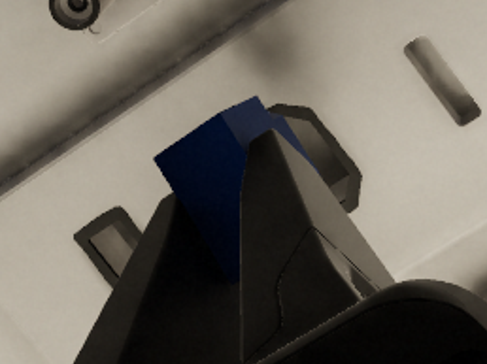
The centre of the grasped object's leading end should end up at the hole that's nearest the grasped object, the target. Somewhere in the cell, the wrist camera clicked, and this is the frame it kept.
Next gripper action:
Tilt the grasped object's tail end 13° to the right and 9° further from the camera, pivoting on its leading end. Move the grasped object 3 mm to the right and 5 mm further from the camera. Then guide it straight in.
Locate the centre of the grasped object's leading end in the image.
(283, 161)
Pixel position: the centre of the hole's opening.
(305, 162)
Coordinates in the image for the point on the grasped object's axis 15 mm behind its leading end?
(251, 182)
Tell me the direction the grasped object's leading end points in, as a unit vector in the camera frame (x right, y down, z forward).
[0.29, -0.02, 0.96]
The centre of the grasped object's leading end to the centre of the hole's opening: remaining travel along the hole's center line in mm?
12 mm
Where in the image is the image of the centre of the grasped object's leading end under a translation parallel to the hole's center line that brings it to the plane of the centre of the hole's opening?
(294, 132)
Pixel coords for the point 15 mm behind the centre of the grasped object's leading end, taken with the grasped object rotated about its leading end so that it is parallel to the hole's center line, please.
(268, 204)
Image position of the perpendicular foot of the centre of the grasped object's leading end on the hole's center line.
(295, 193)
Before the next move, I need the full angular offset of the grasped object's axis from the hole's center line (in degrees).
16°
